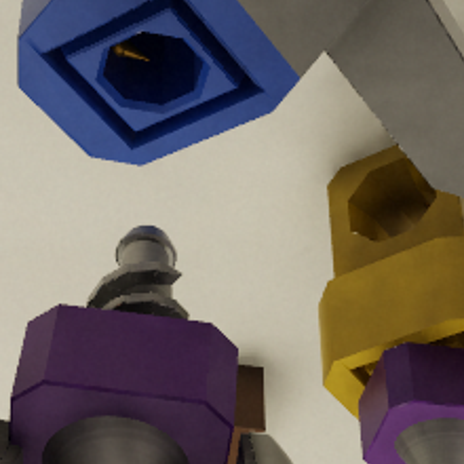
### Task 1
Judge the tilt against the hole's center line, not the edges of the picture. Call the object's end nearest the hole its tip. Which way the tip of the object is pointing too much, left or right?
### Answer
It points too much to the right.
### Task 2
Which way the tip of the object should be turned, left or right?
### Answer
It should be turned to the left.
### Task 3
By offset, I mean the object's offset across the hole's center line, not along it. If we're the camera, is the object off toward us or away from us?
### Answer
away from us
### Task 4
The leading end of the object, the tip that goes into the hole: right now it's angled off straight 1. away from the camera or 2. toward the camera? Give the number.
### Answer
1
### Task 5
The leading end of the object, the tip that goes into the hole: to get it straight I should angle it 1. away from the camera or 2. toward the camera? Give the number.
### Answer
2
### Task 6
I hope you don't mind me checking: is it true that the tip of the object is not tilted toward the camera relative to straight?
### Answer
Yes
